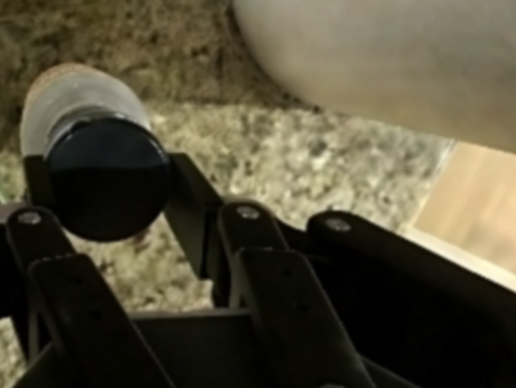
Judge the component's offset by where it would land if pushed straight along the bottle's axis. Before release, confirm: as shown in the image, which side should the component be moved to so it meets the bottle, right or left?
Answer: Left
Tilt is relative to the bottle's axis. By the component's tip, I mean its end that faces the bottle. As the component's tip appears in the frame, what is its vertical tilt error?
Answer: Tip tilted up
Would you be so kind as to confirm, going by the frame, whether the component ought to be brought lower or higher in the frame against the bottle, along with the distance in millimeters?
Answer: Higher, 5 mm
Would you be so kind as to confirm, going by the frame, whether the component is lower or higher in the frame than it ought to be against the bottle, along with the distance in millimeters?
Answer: Lower, 5 mm
